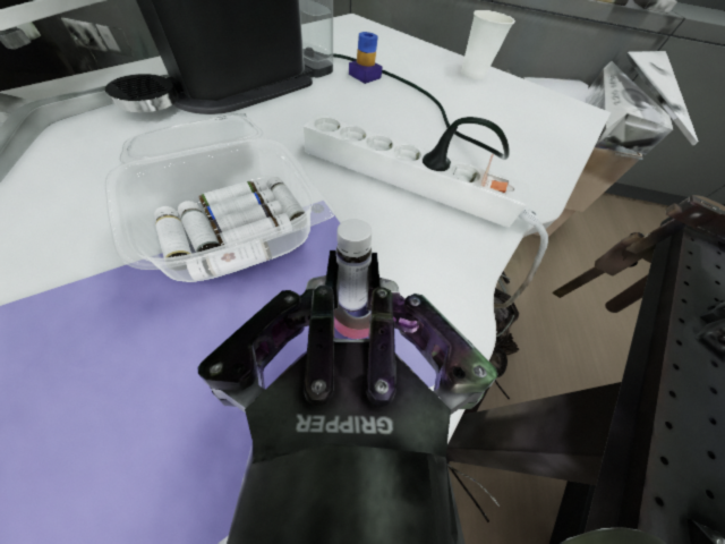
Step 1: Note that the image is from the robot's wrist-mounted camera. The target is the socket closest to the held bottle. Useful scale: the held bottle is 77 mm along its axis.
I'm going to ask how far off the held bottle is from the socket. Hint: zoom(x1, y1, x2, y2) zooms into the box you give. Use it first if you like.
zoom(270, 210, 440, 380)
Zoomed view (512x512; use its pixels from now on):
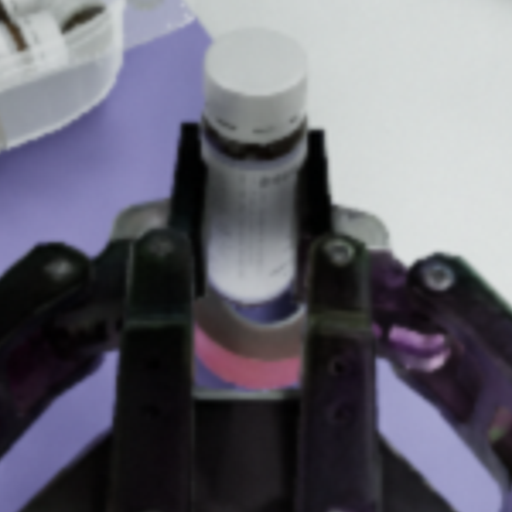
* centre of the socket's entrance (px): [267, 283]
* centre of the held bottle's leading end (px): [250, 274]
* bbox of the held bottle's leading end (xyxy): [208, 239, 292, 310]
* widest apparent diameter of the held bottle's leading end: 84 px
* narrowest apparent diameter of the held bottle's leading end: 70 px
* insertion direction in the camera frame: [-0.10, 0.55, 0.83]
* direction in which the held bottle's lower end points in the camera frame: [-0.04, 0.64, 0.76]
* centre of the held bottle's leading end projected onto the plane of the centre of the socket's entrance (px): [243, 314]
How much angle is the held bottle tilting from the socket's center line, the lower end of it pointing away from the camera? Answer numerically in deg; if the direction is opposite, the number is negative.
-6.4
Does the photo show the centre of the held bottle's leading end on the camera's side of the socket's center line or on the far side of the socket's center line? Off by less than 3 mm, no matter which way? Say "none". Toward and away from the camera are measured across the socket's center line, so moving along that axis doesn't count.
camera's side
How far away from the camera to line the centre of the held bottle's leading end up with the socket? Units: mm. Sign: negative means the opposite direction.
+11.8
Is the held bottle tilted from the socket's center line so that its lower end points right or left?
right
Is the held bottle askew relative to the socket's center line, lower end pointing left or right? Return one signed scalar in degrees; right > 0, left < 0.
+4.4
